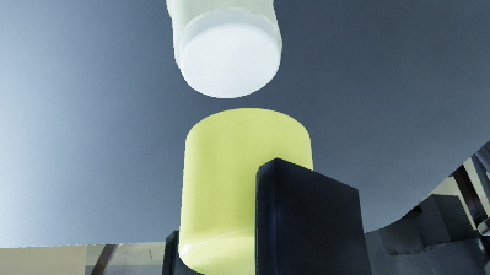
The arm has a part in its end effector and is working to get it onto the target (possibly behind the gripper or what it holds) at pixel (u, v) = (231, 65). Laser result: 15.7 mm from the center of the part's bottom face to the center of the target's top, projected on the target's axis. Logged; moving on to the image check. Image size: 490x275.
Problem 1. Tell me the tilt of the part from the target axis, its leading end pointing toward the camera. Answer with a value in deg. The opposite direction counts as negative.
1
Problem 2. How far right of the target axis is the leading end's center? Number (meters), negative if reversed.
0.001
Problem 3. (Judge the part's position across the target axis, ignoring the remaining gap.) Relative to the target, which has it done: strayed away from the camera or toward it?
away
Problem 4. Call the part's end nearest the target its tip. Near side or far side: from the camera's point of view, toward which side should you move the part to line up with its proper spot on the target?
Near side
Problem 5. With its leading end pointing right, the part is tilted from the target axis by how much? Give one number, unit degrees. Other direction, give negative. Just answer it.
7
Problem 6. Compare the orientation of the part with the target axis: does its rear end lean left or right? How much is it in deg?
left, 7°
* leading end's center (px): (248, 146)
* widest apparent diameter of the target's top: 101 px
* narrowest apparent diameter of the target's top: 73 px
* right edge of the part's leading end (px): (310, 142)
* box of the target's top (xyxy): [180, 25, 281, 99]
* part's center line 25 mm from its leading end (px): (250, 241)
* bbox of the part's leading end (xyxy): [186, 107, 309, 176]
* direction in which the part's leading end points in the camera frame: [-0.03, -0.84, 0.54]
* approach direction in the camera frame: [-0.15, -0.82, 0.55]
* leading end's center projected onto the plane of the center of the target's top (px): (240, 98)
